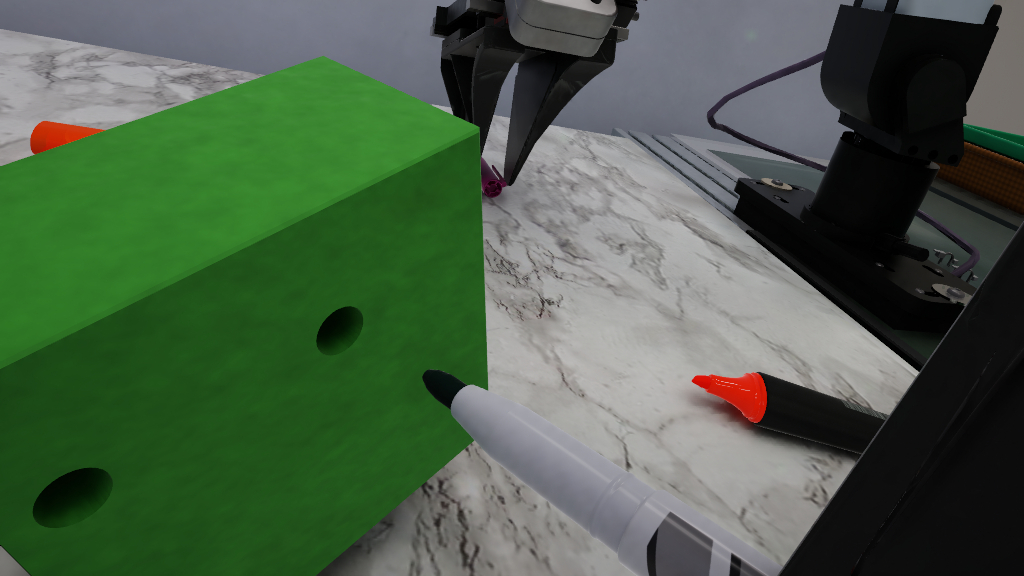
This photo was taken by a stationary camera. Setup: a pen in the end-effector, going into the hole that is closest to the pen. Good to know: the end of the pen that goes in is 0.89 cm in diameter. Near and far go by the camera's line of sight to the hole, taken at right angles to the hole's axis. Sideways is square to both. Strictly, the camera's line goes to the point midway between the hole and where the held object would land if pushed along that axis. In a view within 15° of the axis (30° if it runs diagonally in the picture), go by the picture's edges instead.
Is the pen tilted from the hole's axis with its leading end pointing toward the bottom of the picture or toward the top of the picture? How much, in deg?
Down, 2°
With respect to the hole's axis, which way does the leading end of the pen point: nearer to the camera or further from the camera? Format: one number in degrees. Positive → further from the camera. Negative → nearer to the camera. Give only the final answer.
3
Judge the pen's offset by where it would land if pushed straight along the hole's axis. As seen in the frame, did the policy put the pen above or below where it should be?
Above
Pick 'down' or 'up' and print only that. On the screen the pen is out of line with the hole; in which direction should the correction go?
down
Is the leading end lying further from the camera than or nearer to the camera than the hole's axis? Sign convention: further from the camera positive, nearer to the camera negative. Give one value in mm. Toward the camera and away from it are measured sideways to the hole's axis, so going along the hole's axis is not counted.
-2.6
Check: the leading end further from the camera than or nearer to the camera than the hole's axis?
Nearer
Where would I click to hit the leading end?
(424, 373)
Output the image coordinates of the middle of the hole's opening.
(340, 331)
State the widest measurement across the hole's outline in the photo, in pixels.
57 px
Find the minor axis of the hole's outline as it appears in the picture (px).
37 px
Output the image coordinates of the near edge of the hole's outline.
(325, 319)
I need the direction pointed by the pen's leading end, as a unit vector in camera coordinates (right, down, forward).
[-0.73, -0.39, 0.55]
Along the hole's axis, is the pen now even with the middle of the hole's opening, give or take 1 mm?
No
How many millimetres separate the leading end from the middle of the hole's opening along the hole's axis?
20.8 mm
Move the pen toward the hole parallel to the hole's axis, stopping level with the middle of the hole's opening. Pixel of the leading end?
(343, 311)
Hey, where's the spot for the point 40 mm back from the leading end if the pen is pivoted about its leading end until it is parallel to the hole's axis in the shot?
(636, 536)
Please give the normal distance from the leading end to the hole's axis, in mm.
4.0 mm
